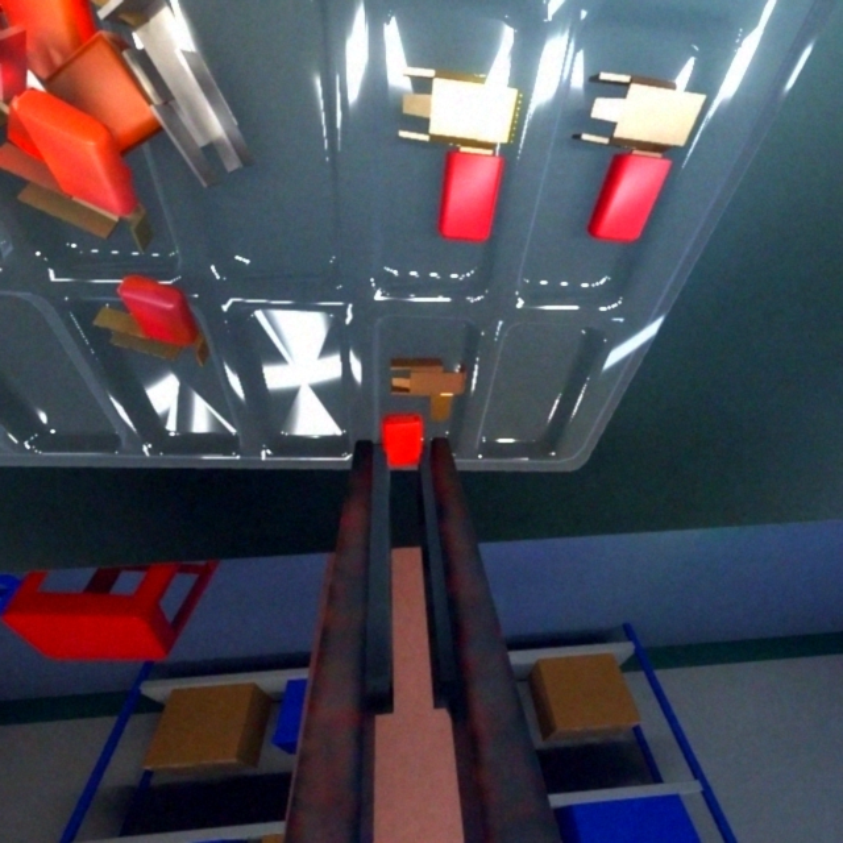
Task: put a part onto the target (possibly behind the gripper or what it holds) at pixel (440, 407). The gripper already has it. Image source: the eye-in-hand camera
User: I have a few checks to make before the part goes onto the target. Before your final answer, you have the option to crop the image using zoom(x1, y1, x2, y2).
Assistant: zoom(300, 320, 470, 490)
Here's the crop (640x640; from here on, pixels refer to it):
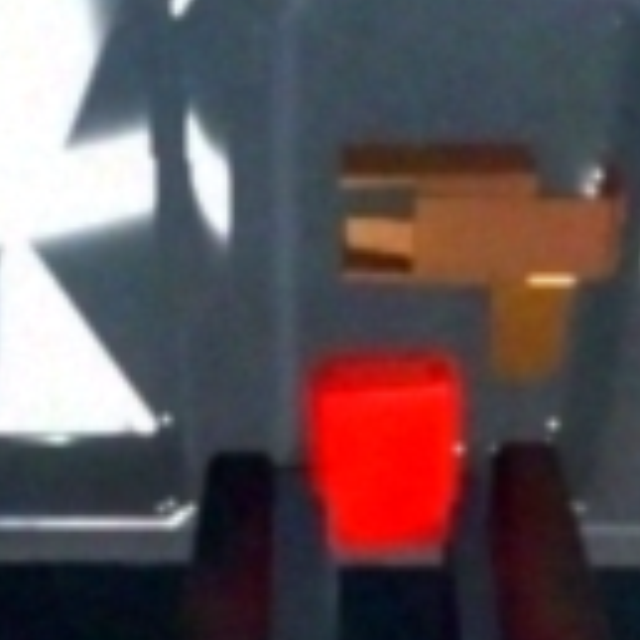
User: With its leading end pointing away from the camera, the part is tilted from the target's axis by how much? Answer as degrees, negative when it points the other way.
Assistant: +7
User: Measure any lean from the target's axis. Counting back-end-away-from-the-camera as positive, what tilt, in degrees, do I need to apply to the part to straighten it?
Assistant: 7 degrees
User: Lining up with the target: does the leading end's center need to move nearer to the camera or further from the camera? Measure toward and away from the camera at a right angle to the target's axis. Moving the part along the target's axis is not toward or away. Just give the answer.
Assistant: Nearer
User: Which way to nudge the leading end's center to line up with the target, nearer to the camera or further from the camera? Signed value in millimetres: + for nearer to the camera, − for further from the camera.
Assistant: +2.6
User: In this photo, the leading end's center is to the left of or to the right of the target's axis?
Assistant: Left
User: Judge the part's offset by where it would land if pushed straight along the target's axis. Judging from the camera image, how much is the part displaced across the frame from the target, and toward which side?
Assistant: 9.0 mm toward the left
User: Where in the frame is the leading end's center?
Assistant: (383, 432)
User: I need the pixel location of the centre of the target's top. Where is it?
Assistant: (527, 328)
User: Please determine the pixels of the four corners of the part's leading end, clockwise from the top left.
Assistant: (309, 352), (453, 347), (451, 506), (319, 511)
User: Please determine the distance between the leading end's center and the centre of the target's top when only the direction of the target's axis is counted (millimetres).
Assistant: 5.1 mm
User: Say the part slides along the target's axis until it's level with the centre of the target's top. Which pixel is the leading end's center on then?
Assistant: (382, 377)
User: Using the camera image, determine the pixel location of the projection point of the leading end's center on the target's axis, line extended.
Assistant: (536, 382)
